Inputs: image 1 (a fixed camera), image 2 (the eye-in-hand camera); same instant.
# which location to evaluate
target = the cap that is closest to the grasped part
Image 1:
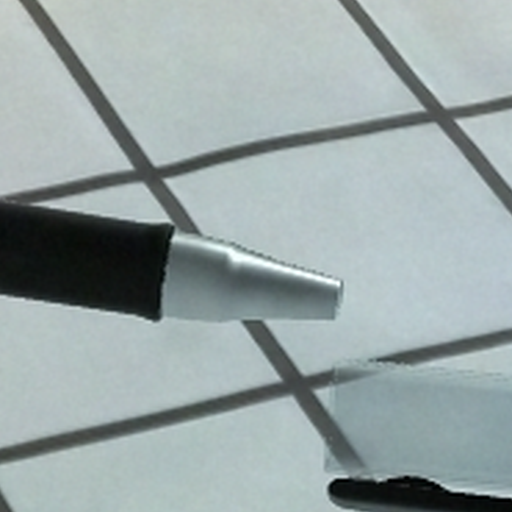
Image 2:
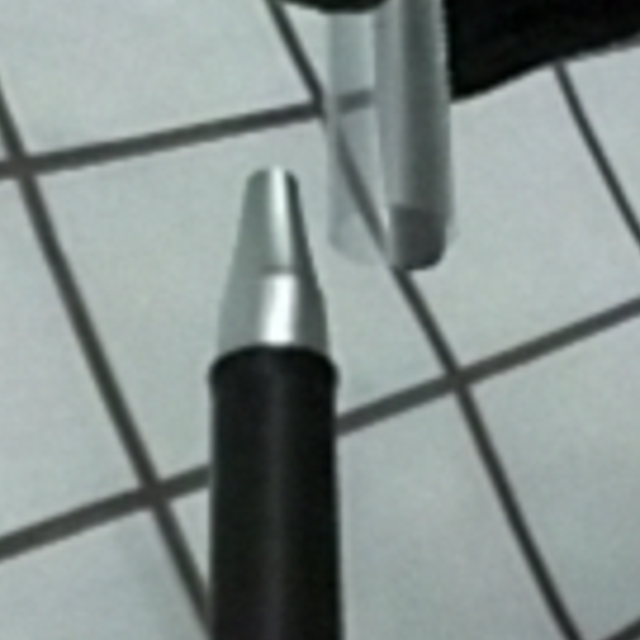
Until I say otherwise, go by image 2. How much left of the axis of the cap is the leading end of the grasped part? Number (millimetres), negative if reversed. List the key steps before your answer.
Leading end at [271, 178], cap at [393, 237]
Gap along the axis ≈ 0.4 mm
Pushed straight in, it lands at [271, 173]
Its miss has a component of 120.1 px left
Scale that way ≈ 13.78 px/mm
Offset = 120.1 / 13.78 = 8.7 mm
Answer: 8.7

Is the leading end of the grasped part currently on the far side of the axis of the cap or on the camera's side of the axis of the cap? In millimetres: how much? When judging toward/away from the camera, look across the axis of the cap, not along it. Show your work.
Image 2: leading end at [271, 178], cap at [393, 237]
Image 1: leading end at [341, 300], cap at [330, 415]
Let g be the gap along the axis, d the offset away from image 2's camera, and s the offset to the right in image 2
s ≈ -8.7 mm
In image 2 it looks -4.5 mm out along the axis: 0.87 g + 0.48 d + 0.02 s = -4.5
In image 1 it looks -10.0 mm across the axis (down is positive): 1.0 d + 0.03 s = -10.0
Solving: g = 0.4 mm, d = -9.7 mm
Answer: Camera's side, 9.7 mm

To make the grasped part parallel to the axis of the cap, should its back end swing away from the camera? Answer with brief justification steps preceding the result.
If it were straight, the grasped part would be seen about 59° from end-on
It's seen about 56° from end-on
Its back end leans 59 - 56 = 3° towards the camera, so its leading end points away from the camera
Answer: Yes

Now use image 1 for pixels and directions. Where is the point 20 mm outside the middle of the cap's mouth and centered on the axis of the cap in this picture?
[96, 392]

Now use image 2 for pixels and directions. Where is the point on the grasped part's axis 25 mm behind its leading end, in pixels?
[274, 508]

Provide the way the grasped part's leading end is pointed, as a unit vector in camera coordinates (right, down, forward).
[-0.02, -0.78, 0.62]

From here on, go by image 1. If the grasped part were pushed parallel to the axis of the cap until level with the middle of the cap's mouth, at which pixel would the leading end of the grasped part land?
[346, 300]

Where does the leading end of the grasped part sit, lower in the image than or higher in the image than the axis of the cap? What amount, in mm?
Higher, 9.8 mm
